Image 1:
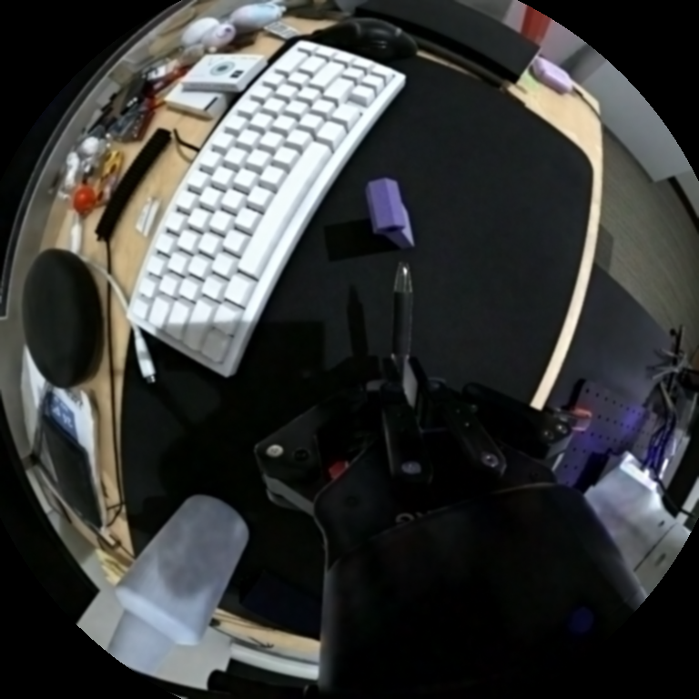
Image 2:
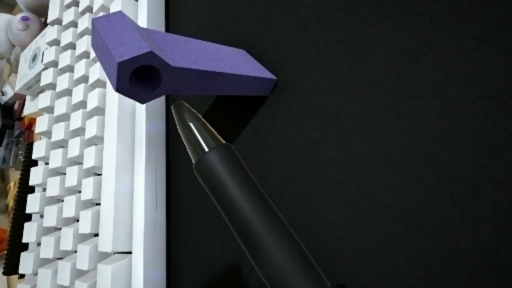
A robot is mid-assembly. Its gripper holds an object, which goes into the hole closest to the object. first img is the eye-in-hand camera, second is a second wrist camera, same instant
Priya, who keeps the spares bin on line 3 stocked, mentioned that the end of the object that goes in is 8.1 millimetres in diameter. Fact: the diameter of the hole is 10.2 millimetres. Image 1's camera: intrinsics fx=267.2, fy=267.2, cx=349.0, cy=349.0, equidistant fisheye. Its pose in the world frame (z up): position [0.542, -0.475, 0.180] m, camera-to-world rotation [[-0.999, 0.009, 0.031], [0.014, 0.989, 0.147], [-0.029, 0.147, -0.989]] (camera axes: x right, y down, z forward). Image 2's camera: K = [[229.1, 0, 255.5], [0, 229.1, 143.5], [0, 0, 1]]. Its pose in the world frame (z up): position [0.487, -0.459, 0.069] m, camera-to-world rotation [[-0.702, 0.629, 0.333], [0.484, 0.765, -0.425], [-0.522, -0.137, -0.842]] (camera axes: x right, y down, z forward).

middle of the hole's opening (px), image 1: (390, 229)
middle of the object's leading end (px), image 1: (403, 261)
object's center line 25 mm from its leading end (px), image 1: (402, 304)
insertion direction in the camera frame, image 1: [-0.16, -0.98, -0.14]
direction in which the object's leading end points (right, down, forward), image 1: [-0.02, -0.93, -0.36]
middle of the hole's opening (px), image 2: (146, 79)
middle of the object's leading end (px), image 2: (177, 105)
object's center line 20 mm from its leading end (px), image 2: (218, 165)
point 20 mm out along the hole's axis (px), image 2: (172, 118)
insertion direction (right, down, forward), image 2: [-0.58, -0.67, 0.47]
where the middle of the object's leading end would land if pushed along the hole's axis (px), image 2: (150, 67)
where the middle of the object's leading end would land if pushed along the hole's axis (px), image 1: (397, 228)
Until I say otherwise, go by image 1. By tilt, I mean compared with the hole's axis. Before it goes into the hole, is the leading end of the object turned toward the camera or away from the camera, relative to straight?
toward
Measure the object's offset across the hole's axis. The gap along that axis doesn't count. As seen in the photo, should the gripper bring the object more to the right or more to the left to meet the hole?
It should bring it more to the left.
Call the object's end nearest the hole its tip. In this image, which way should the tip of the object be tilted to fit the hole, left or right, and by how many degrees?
Left, 10 degrees
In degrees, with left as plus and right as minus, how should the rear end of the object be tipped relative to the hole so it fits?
-10°
